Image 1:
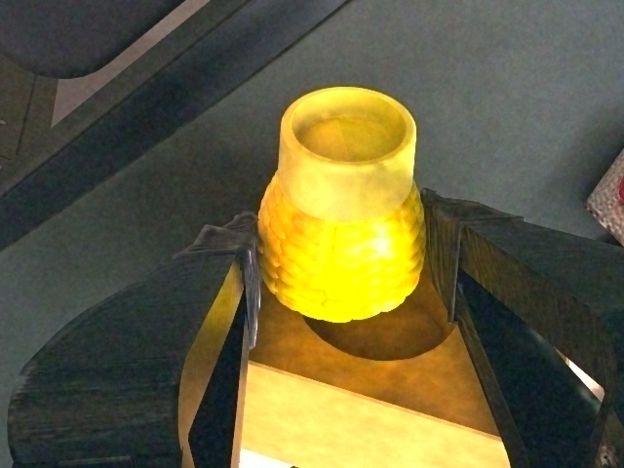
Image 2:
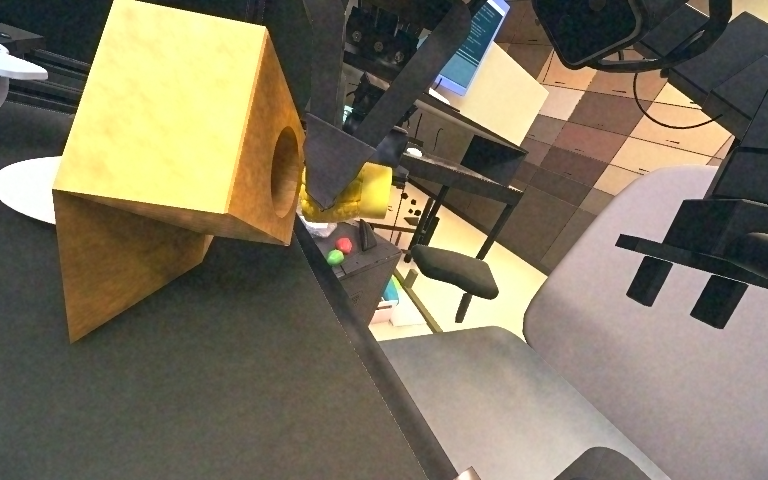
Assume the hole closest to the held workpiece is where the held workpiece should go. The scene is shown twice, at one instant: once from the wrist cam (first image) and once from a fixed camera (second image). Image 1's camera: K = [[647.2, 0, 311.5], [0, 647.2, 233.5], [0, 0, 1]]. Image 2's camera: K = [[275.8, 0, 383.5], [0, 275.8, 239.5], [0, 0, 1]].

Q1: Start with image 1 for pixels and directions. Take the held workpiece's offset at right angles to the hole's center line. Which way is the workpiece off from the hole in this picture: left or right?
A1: left

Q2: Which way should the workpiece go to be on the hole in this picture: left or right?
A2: right

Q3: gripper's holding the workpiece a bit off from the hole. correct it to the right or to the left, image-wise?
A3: to the right

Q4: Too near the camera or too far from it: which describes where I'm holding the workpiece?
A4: Too far from it.

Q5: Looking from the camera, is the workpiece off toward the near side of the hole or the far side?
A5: Far side

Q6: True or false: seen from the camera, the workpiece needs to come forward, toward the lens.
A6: True
